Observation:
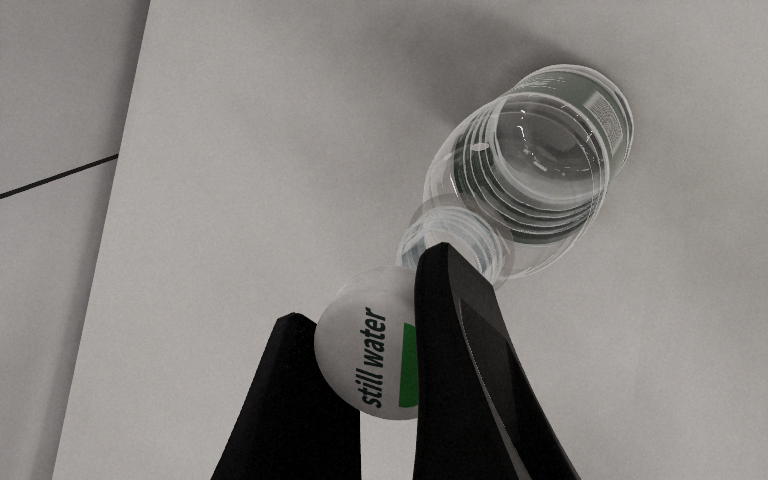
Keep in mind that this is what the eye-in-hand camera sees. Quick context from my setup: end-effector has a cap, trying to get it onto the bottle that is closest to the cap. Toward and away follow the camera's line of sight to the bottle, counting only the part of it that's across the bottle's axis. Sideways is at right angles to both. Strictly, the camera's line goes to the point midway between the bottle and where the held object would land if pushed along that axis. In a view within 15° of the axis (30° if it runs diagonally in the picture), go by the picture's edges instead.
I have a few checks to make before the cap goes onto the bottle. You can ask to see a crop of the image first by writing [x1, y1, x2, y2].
[240, 140, 580, 480]
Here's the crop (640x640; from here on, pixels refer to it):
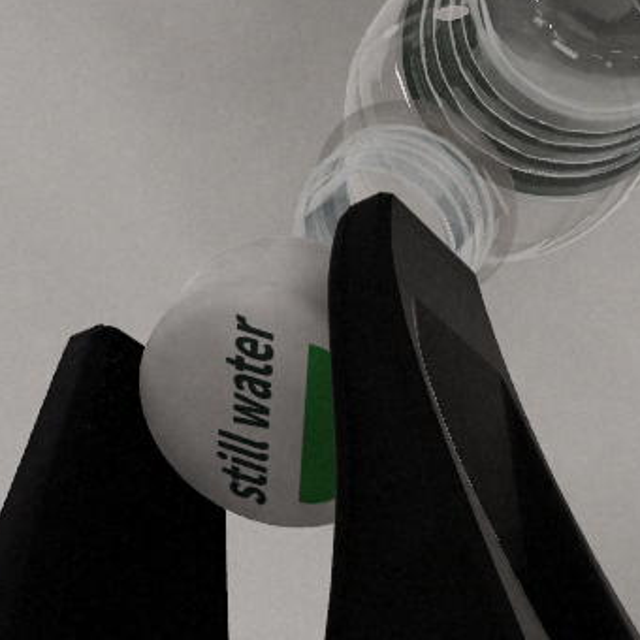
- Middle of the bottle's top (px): (371, 247)
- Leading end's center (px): (299, 358)
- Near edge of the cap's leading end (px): (377, 270)
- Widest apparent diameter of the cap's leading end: 272 px
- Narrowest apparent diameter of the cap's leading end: 221 px
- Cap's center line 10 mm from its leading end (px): (272, 404)
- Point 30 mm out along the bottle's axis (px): (284, 343)
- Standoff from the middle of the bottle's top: 36.4 mm
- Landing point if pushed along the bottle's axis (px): (404, 237)
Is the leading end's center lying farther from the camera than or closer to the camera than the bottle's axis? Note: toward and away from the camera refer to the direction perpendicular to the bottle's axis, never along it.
Closer
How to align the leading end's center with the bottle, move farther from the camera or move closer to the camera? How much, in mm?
4.8 mm farther
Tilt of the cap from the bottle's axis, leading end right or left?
Left
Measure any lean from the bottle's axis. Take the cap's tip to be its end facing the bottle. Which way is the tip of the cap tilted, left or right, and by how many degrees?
Left, 6.1 degrees
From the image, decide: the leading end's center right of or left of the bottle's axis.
Right
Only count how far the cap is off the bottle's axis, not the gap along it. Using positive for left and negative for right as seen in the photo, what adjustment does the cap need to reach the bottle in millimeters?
+2.5 mm
